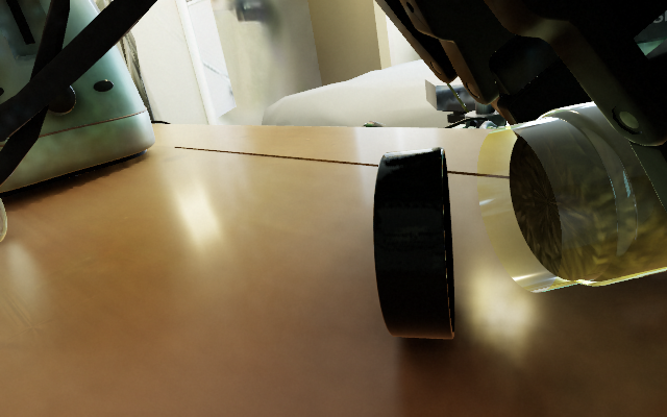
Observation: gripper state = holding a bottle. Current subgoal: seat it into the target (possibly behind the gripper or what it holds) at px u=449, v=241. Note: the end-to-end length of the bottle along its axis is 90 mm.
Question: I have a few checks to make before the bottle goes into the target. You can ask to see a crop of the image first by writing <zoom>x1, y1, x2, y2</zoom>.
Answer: <zoom>267, 0, 667, 400</zoom>
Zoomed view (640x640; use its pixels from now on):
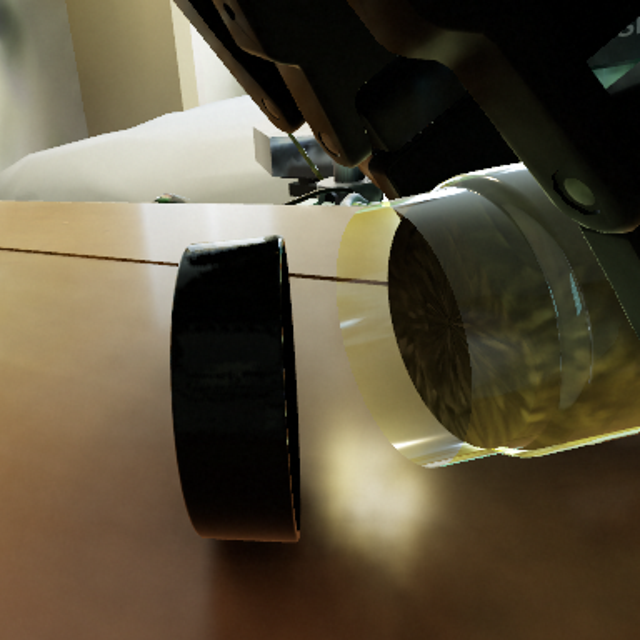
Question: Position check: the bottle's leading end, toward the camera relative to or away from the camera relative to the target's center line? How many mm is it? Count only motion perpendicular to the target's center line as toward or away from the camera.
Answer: Can't tell exactly from this view: probably between 1 mm toward and 20 mm away. A closer look or another angle would help.
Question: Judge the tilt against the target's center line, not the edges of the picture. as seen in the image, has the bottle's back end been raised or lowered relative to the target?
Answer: it's been raised.
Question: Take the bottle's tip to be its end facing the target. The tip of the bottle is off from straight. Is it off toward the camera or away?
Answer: toward
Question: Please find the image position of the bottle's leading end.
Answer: (392, 336)
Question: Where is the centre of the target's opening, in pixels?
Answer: (291, 385)
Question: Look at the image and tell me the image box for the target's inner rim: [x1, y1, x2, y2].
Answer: [281, 243, 300, 533]
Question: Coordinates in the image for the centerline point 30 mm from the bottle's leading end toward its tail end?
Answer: (582, 294)
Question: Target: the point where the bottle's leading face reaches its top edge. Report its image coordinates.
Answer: (361, 208)
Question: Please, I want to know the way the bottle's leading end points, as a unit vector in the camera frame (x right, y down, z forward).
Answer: [-0.98, 0.21, -0.04]
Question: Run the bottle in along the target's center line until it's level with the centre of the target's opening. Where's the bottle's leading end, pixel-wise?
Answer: (291, 340)
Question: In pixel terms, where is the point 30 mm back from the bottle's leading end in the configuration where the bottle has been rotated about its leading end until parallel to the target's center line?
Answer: (626, 324)
